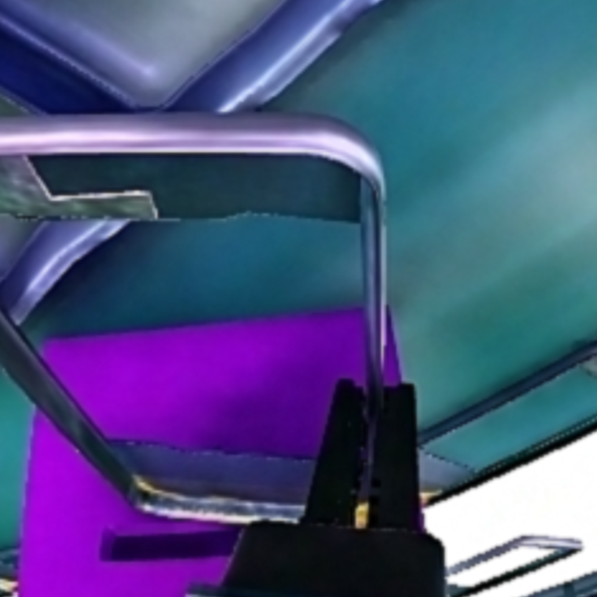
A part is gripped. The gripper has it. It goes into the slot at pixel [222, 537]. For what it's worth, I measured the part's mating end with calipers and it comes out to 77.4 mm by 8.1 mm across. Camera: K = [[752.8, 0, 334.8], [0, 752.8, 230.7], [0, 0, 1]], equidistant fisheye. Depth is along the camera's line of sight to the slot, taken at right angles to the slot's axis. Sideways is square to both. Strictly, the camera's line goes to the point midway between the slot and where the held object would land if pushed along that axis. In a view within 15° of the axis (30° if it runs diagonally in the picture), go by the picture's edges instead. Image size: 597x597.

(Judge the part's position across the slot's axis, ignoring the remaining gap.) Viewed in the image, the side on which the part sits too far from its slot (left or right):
Right
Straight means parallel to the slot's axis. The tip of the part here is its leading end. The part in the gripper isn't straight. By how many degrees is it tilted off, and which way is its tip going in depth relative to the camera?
3.3°, tip away from the camera
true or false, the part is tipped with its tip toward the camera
false
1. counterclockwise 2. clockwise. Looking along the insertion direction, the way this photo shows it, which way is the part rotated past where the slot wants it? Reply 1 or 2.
2
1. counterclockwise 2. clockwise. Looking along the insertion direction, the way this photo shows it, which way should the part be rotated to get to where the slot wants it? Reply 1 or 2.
1
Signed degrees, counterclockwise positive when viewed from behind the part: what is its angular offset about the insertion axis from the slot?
-9.7
